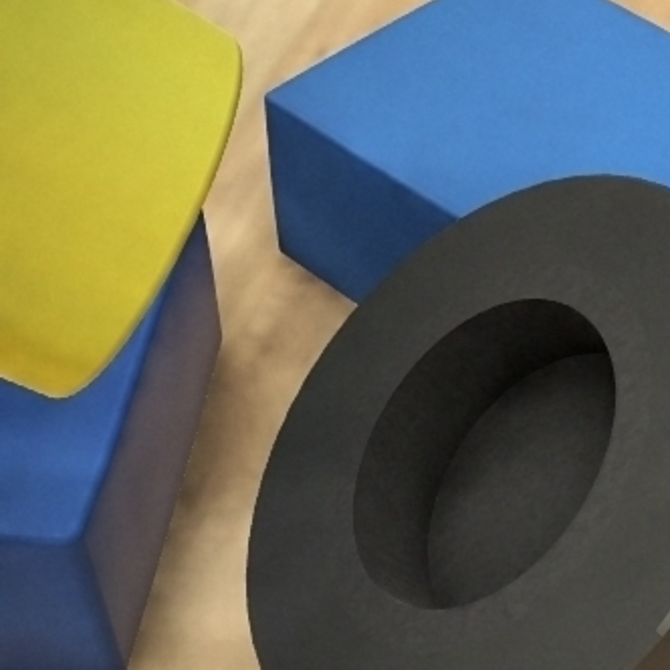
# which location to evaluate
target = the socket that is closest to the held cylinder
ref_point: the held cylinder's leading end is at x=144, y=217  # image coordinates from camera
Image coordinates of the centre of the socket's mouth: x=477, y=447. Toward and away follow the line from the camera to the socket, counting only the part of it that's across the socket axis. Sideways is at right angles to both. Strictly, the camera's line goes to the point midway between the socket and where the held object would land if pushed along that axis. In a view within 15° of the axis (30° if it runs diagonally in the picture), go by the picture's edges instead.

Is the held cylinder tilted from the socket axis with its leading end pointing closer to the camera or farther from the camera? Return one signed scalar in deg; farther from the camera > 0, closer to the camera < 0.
-13
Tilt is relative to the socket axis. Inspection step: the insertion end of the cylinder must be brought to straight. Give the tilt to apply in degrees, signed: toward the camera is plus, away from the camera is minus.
-13°
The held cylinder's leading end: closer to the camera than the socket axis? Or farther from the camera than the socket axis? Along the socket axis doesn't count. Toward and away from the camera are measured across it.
Farther
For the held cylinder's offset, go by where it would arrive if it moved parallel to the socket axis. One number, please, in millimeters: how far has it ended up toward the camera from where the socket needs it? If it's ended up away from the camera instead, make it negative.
-7.4 mm
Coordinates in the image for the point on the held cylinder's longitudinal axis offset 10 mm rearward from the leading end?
x=42, y=166
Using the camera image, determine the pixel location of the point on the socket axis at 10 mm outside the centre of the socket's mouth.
x=421, y=409
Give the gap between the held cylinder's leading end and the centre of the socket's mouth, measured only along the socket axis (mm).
45.2
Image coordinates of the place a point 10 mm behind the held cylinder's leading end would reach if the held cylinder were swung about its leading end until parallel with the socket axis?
x=56, y=156
